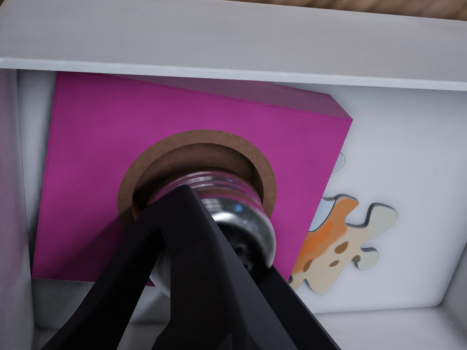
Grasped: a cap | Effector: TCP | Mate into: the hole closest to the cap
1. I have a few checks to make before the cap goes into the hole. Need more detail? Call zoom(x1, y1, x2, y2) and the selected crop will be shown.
zoom(60, 110, 300, 350)
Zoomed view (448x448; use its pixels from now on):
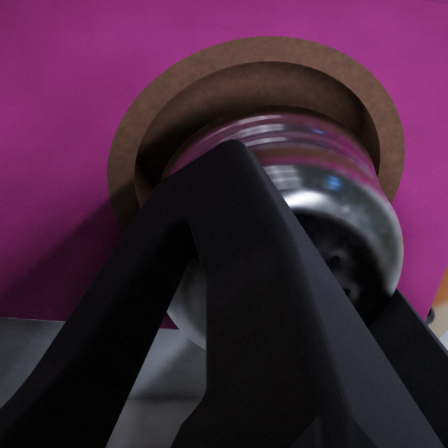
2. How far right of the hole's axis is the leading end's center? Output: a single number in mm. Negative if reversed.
0.1
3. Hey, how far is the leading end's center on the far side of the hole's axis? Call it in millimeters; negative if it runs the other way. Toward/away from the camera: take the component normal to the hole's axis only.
4.3
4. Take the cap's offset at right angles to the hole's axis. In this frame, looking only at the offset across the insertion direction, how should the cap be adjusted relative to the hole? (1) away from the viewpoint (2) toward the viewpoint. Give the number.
2
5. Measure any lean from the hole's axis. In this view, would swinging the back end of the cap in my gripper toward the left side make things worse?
Yes
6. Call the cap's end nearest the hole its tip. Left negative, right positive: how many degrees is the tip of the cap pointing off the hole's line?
2°
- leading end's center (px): [268, 199]
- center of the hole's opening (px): [260, 171]
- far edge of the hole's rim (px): [285, 264]
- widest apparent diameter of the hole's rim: 248 px
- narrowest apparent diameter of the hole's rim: 204 px
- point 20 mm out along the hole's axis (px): [282, 253]
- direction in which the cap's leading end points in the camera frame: [-0.17, -0.52, 0.83]
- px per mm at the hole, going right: 6.7
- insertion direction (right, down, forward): [-0.20, -0.50, 0.84]
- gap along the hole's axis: 1.5 mm
